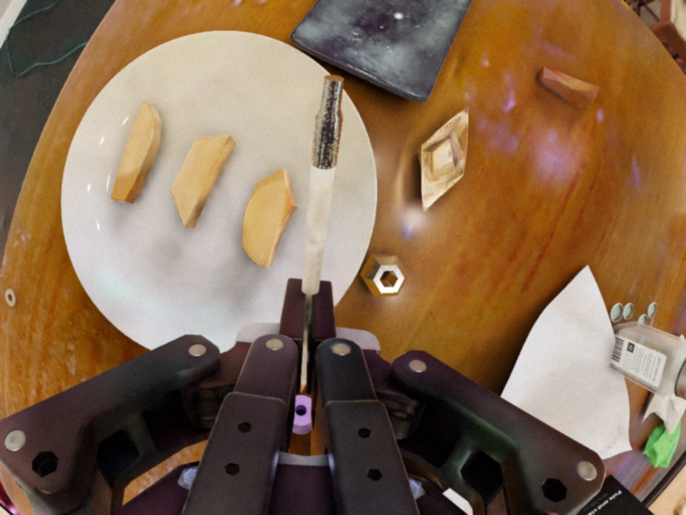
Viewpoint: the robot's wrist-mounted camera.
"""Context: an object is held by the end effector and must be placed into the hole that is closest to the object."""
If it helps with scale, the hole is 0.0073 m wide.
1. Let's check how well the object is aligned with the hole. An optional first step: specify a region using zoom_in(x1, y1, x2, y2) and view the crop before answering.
zoom_in(250, 350, 350, 450)
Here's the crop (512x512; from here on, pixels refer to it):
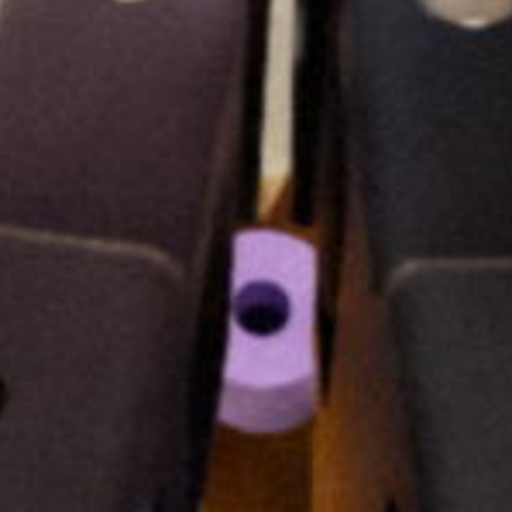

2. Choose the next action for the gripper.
Swing the object's rear end 4 deg down in the image, pivoting on its leading end. Move the object 6.8 mm down in the image. Then push it straight in.

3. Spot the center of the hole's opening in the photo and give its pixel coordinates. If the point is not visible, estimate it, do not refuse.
[261, 308]

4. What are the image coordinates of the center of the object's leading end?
[263, 215]

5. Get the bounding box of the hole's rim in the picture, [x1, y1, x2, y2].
[231, 280, 291, 336]

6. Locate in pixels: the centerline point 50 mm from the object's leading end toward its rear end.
[279, 35]

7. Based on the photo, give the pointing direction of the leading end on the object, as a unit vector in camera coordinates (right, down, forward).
[-0.13, 0.66, 0.74]

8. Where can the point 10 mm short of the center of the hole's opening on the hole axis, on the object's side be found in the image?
[261, 290]

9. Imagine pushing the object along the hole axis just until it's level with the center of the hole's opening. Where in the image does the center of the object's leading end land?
[263, 256]
